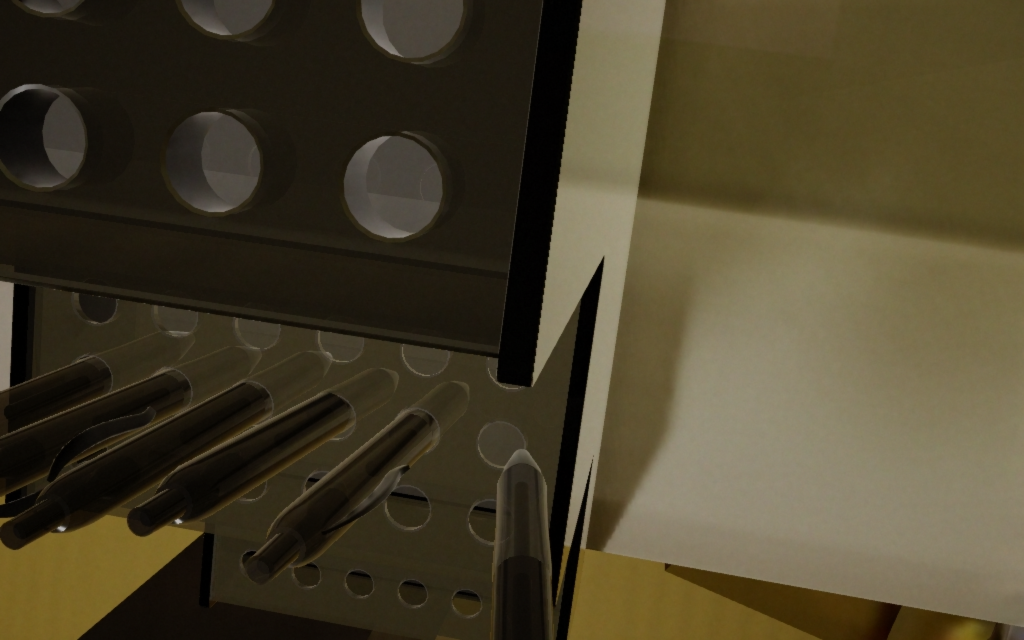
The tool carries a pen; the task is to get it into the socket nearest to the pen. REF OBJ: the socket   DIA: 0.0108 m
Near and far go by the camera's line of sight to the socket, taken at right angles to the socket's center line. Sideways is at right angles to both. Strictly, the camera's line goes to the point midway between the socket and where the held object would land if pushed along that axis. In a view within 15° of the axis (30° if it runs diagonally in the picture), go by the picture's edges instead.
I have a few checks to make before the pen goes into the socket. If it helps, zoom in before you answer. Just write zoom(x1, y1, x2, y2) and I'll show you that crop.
zoom(430, 380, 590, 540)
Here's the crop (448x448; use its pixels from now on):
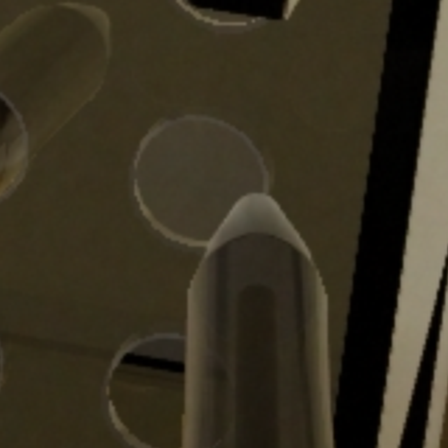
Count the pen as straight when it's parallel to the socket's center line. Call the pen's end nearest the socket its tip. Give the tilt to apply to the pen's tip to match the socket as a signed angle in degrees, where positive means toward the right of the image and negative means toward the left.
+10°
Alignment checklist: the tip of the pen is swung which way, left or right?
left
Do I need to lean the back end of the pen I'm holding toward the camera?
Yes.
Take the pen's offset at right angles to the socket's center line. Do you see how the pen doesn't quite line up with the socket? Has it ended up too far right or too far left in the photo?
It's ended up too far right.
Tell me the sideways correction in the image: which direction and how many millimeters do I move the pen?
Left, 5 mm
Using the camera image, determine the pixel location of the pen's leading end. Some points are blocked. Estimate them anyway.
[256, 209]
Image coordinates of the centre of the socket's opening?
[198, 184]
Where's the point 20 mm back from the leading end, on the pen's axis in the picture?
[256, 319]
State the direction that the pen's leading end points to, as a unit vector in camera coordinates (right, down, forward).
[0.01, -0.30, 0.95]
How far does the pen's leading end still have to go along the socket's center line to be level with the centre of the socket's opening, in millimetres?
6 mm
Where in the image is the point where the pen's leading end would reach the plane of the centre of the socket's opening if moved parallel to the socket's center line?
[266, 188]
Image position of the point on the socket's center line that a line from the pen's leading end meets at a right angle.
[187, 205]
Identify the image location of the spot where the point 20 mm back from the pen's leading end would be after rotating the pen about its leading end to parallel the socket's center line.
[222, 283]
